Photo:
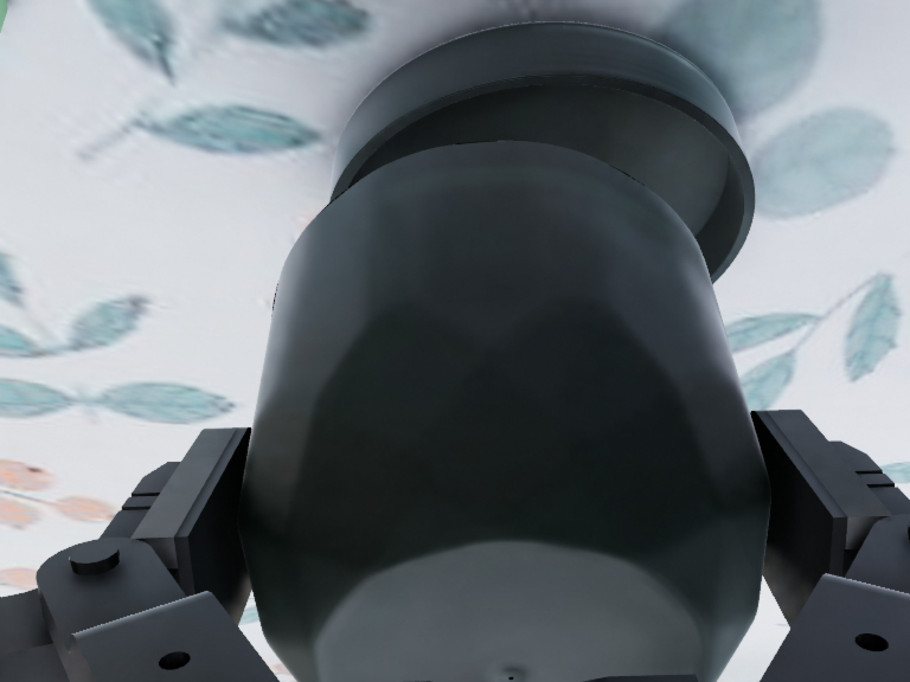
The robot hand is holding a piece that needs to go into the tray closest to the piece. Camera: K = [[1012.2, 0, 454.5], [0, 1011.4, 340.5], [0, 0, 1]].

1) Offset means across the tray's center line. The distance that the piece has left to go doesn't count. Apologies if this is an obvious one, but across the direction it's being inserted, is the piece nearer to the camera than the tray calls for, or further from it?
nearer
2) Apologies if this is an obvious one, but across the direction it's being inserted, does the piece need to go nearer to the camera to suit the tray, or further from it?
further
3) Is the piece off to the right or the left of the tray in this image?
The left
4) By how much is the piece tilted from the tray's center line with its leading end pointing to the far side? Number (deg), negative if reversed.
+21
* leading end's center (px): (493, 345)
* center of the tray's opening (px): (538, 237)
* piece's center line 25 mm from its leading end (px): (498, 440)
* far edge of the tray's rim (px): (543, 347)
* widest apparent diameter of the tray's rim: 409 px
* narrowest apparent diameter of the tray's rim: 258 px
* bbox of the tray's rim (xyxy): [335, 87, 744, 346]
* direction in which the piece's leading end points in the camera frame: [0.00, -0.58, 0.82]
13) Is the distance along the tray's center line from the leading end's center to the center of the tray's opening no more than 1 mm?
no
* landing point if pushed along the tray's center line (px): (485, 210)
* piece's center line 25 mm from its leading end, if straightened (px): (501, 475)
